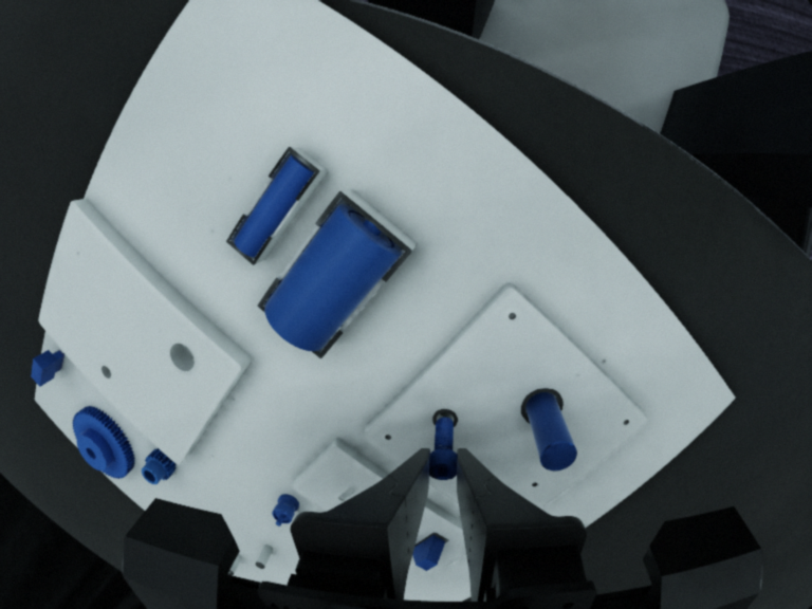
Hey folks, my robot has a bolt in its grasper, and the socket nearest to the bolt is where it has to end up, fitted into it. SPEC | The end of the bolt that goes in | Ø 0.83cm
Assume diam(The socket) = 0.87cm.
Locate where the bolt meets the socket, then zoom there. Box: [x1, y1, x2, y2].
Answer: [370, 360, 490, 480]
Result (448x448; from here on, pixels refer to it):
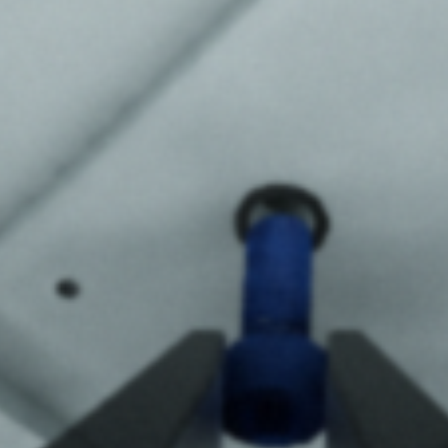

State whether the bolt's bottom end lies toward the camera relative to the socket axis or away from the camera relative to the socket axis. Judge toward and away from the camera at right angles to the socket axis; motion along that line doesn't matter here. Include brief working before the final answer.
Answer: Leading end at (279, 235), socket at (281, 223)
Gap along the axis ≈ 12.7 mm
Pushed straight in, it lands at (282, 182)
Its miss has a component of 40.6 px toward the camera
Scale that way ≈ 6.19 px/mm
Offset = 40.6 / 6.19 = 6.6 mm
=> Toward

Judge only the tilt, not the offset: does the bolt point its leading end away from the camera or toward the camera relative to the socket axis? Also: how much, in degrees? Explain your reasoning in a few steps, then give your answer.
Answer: Leading end at (279, 235)
20 mm back along its center line: (276, 361)
If it were straight, that would be at (273, 331)
The difference has a component of 33.4 px away from the camera
At about 6.65 px/mm, that's 33.4 / 6.65 = 5.0 mm
Its tail end leans asin(5.0 / 20) = 14° that way, so its leading end points toward the camera
=> 14° toward
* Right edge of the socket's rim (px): (314, 224)
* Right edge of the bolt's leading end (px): (312, 236)
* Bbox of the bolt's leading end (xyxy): [246, 214, 312, 256]
